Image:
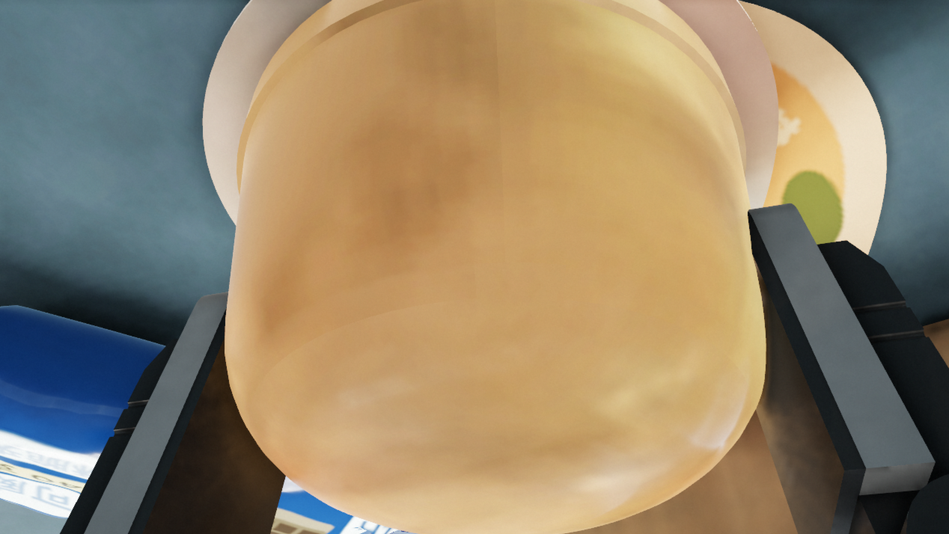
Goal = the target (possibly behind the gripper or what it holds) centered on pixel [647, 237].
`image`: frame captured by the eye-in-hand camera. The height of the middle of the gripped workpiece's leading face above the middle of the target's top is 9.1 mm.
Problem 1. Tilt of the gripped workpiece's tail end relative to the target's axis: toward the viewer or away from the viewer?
Away
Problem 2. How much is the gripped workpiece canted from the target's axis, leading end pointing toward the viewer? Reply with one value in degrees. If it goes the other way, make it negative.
+10.5
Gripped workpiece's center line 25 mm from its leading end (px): (511, 314)
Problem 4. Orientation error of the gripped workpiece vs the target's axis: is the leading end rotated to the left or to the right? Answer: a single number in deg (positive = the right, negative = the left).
+1.3
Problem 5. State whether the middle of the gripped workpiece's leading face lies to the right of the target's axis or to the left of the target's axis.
Left
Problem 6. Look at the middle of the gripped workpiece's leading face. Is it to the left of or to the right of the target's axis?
Left
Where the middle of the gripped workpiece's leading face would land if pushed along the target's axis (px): (503, 159)
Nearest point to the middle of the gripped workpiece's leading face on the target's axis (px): (656, 268)
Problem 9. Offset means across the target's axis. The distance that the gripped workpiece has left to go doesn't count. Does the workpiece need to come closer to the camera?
No.
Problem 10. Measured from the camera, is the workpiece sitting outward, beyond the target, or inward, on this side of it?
Inward
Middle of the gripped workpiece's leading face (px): (504, 188)
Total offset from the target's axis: 32.3 mm
